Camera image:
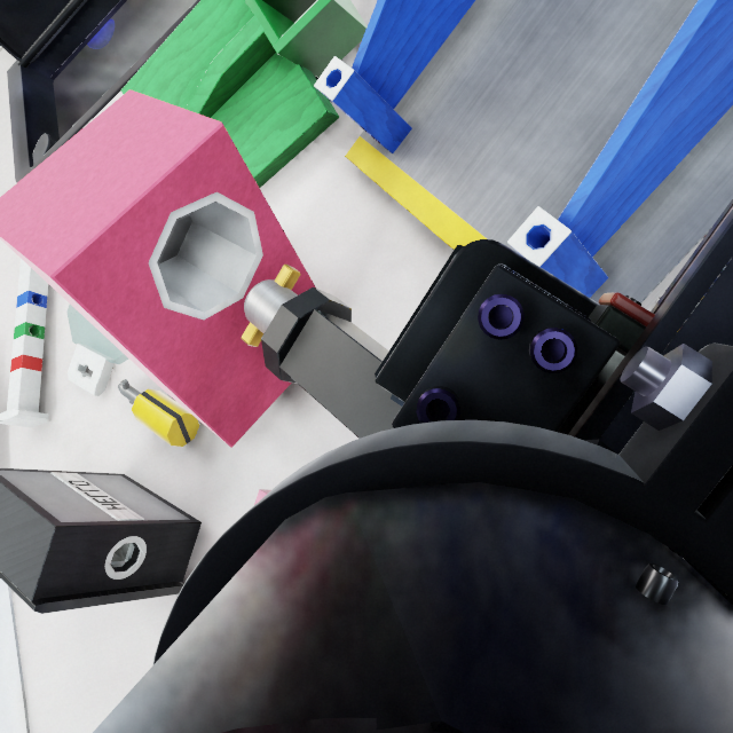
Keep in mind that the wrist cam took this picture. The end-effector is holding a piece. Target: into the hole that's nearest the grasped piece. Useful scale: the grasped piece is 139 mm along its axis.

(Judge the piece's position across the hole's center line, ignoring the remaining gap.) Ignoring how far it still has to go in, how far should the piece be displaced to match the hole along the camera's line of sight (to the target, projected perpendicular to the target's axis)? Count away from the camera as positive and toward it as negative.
-16.3 mm

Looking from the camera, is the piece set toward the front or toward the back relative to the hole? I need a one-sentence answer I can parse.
It is set toward the back.

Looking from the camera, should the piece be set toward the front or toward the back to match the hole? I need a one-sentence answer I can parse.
It should be set toward the front.

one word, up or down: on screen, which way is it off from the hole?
down

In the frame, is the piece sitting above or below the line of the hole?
Below

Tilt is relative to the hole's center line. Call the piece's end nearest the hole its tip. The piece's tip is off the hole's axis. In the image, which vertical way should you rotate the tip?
Down

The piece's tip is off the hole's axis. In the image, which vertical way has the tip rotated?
Up

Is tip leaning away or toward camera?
toward

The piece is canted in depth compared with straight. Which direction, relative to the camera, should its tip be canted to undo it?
Away from the camera

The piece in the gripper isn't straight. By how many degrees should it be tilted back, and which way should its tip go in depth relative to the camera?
5°, tip away from the camera
